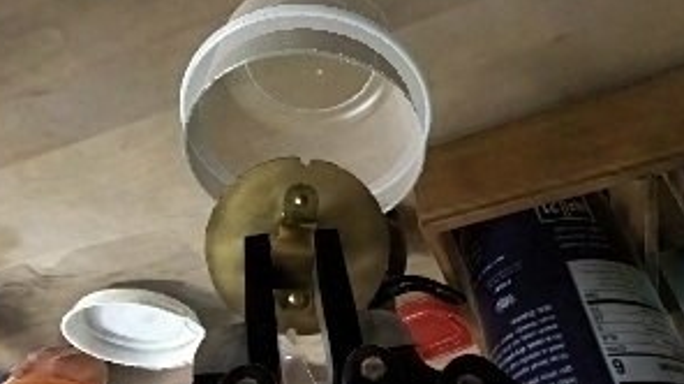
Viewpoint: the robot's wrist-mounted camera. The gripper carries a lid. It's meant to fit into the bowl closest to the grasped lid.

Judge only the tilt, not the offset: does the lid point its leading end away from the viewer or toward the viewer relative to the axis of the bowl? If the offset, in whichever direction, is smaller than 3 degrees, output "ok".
Away
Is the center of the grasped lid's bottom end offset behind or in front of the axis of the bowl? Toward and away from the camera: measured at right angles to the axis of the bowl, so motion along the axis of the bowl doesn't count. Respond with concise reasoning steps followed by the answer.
Leading end at (297, 247), bowl at (304, 156)
Gap along the axis ≈ 32.4 mm
Pushed straight in, it lands at (302, 177)
Its miss has a component of 21.1 px away from the viewer
Scale that way ≈ 2.01 px/mm
Offset = 21.1 / 2.01 = 10.5 mm
Answer: Behind
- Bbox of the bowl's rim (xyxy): [186, 54, 421, 232]
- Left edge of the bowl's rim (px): (185, 149)
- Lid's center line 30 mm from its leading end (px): (293, 275)
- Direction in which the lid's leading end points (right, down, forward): [-0.04, -0.11, 0.99]
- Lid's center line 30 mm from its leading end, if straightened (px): (292, 331)
